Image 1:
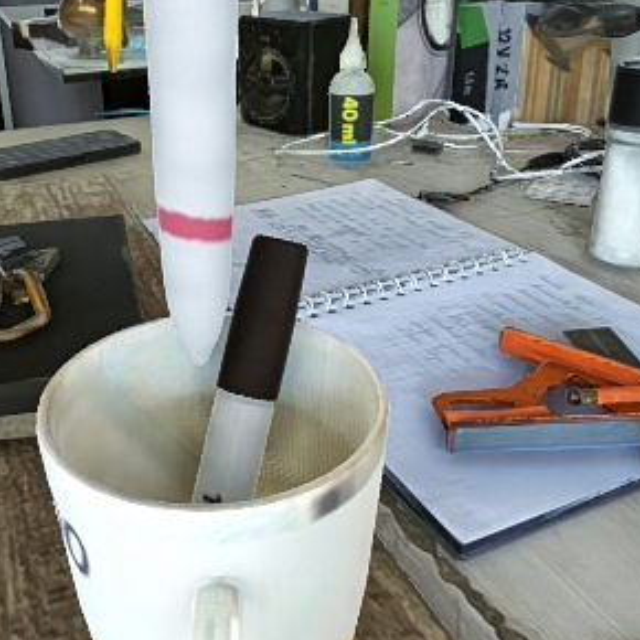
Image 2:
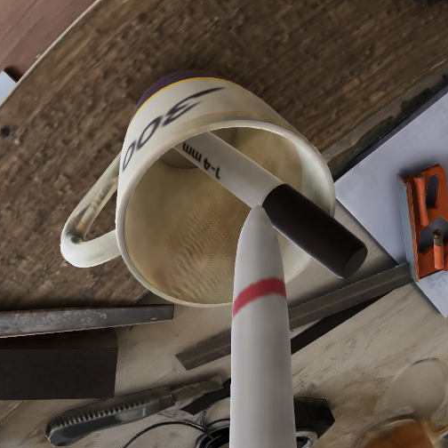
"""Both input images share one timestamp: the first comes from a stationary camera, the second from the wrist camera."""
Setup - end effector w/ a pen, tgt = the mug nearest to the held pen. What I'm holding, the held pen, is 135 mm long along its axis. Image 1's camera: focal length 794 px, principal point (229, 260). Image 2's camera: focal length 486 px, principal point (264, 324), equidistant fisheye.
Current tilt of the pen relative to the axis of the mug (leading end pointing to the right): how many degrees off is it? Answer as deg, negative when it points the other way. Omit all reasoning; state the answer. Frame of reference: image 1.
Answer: -1
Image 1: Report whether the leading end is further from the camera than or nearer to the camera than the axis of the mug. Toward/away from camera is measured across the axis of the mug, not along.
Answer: further
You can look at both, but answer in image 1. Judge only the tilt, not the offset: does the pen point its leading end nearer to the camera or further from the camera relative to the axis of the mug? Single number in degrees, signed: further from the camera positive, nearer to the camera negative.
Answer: 17
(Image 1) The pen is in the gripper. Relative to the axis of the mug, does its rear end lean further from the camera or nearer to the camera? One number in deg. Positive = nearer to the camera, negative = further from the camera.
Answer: 17
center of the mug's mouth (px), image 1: (212, 395)
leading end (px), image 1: (199, 364)
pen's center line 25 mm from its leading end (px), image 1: (197, 293)
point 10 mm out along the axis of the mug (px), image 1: (210, 359)
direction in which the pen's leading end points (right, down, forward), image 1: [-0.01, 0.77, 0.64]
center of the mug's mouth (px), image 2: (229, 224)
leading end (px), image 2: (257, 206)
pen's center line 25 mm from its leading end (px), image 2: (258, 253)
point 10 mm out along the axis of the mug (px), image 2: (235, 239)
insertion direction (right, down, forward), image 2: [-0.29, -0.70, 0.65]
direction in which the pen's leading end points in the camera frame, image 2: [-0.02, -0.80, 0.60]
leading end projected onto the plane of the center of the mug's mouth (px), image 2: (256, 204)
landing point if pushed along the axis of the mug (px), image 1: (199, 369)
